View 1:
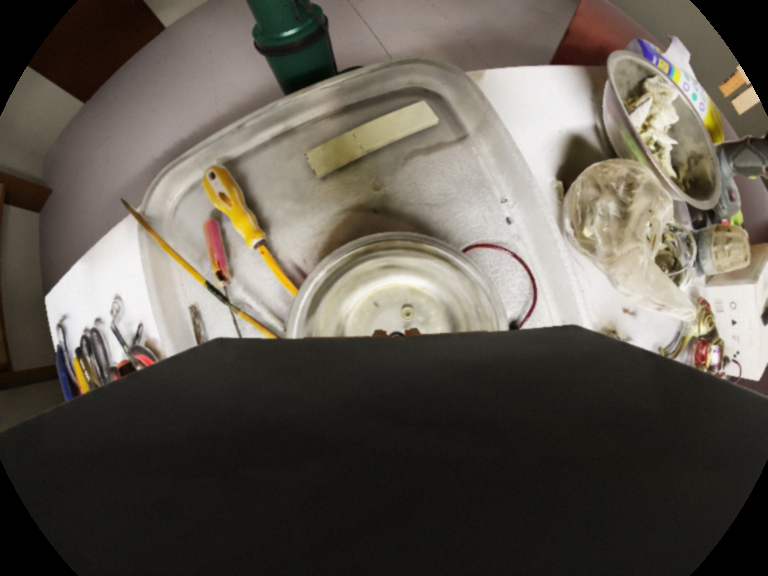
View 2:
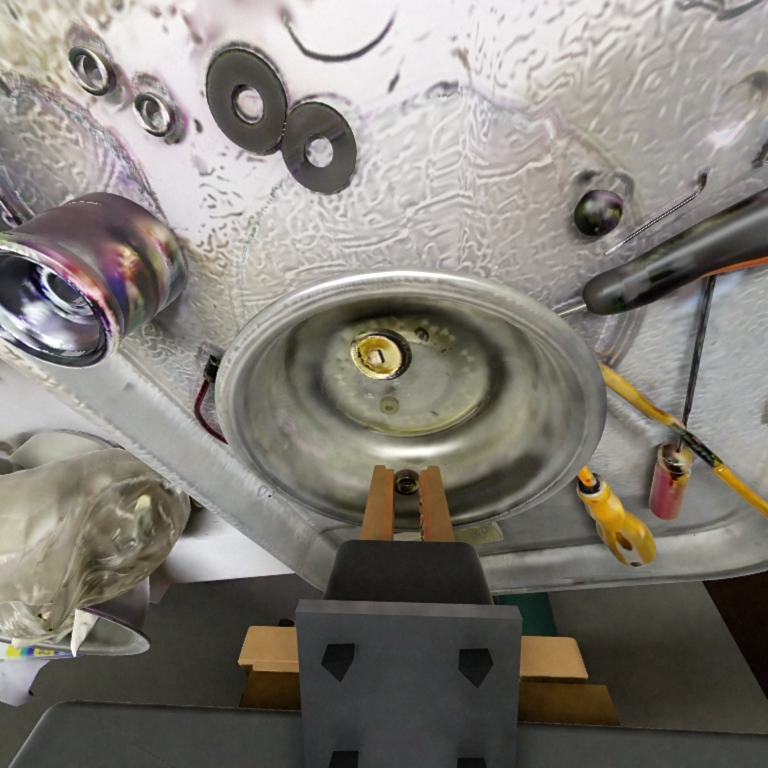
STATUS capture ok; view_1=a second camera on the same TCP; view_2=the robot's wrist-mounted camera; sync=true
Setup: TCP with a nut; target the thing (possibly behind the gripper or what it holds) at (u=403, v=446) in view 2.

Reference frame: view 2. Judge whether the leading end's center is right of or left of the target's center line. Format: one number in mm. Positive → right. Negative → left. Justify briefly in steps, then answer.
Leading end at (406, 478), target at (403, 446)
Gap along the axis ≈ 9.4 mm
Pushed straight in, it lands at (407, 457)
Its miss has a component of 3.9 px right
Scale that way ≈ 2.56 px/mm
Offset = 3.9 / 2.56 = 1.5 mm
Answer: 1.5
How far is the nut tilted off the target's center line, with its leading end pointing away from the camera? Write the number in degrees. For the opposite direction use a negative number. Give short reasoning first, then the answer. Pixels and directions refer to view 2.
If it were straight, the nut would be seen about 56° from end-on
It's seen about 49° from end-on
Its tail end leans 56 - 49 = 7° toward the camera, so its leading end points away from the camera
Answer: 7
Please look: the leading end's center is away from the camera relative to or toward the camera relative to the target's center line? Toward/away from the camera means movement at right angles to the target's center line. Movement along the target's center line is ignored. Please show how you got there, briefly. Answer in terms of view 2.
Leading end at (406, 478), target at (403, 446)
Gap along the axis ≈ 9.4 mm
Pushed straight in, it lands at (407, 457)
Its miss has a component of 10.8 px away from the camera
Scale that way ≈ 1.59 px/mm
Offset = 10.8 / 1.59 = 6.8 mm
Answer: away
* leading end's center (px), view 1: (396, 339)
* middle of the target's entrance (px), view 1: (398, 348)
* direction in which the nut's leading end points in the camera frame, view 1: [0.03, -0.09, 1.00]
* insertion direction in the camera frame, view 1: [0.02, 0.04, 1.00]
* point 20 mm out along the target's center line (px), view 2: (402, 493)
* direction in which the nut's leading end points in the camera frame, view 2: [0.05, -0.56, 0.83]
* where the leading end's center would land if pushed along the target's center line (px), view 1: (396, 337)
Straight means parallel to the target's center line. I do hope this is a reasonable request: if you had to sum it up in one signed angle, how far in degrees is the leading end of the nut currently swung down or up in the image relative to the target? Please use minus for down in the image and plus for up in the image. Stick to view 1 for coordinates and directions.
+8°
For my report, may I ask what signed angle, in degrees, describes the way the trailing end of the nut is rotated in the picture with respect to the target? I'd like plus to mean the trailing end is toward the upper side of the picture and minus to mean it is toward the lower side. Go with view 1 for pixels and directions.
-8°
